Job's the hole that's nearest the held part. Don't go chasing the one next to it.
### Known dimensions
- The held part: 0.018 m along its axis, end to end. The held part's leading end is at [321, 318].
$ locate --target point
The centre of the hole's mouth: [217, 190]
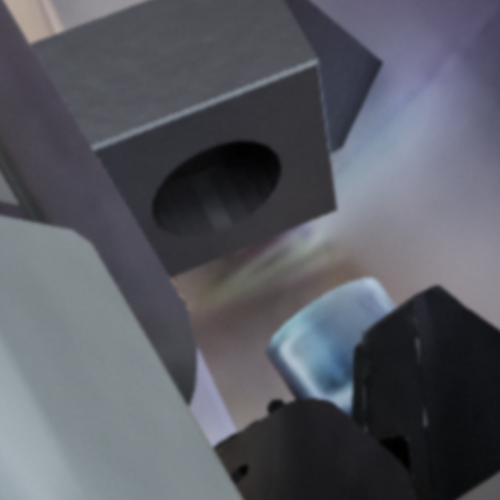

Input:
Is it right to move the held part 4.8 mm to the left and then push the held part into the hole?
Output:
No. Tilt the held part's tail end 7.6 degrees to the left and 11.6 degrees nearer to the camera, pivoting on its leading end. Then make that move, and guide it straight in.
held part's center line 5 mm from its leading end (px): [343, 349]
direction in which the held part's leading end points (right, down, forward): [-0.56, -0.78, 0.28]
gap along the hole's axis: 25.7 mm
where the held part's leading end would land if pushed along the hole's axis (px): [247, 174]
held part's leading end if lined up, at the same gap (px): [289, 336]
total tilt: 13.9 degrees
